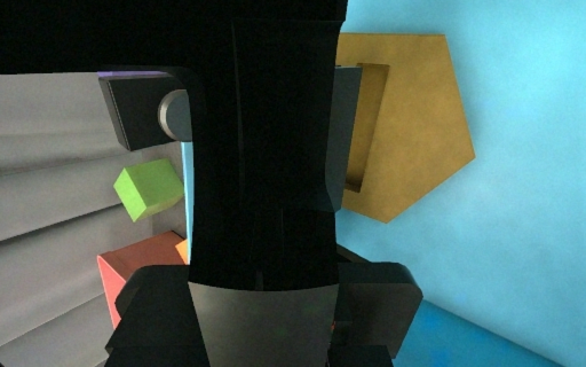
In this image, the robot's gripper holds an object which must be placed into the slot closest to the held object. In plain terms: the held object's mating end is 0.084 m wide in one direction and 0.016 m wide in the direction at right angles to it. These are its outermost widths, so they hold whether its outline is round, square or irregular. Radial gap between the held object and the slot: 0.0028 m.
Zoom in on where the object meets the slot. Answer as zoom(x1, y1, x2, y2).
zoom(60, 27, 400, 367)
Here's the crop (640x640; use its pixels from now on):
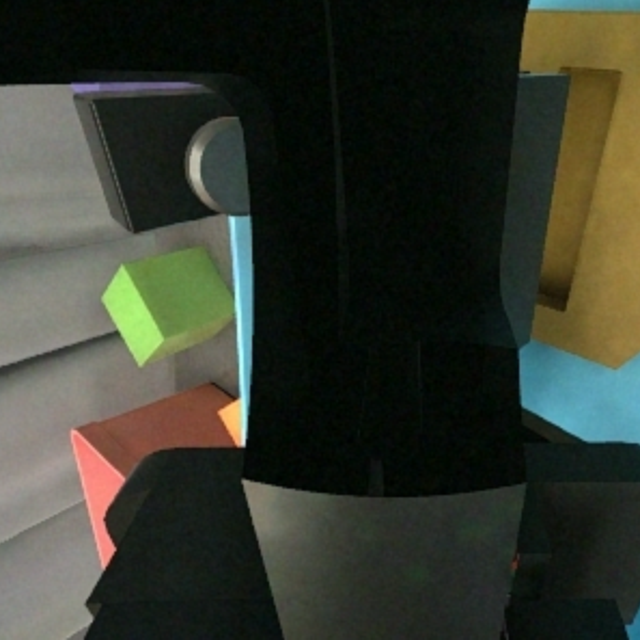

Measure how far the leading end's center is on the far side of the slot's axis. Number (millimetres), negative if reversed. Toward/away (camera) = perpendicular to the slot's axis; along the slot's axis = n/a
-0.4

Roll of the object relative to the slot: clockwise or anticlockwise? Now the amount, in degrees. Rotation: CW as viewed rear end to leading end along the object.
0 degrees

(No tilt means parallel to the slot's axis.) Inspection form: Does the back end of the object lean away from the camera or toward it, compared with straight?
The back end leans 12° away from the camera.

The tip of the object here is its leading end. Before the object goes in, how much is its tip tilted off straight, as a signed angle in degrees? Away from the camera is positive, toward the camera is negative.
-12°

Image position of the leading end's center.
(526, 221)

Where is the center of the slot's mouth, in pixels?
(562, 198)

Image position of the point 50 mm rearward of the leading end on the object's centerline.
(410, 269)

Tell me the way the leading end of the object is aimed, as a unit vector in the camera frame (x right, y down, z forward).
[0.69, -0.33, 0.65]

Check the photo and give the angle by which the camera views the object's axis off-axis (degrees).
36 degrees

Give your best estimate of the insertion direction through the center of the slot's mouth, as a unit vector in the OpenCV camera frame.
[0.53, -0.29, 0.79]

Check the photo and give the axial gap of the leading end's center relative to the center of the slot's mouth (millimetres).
39.3 mm

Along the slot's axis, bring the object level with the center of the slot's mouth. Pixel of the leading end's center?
(565, 203)
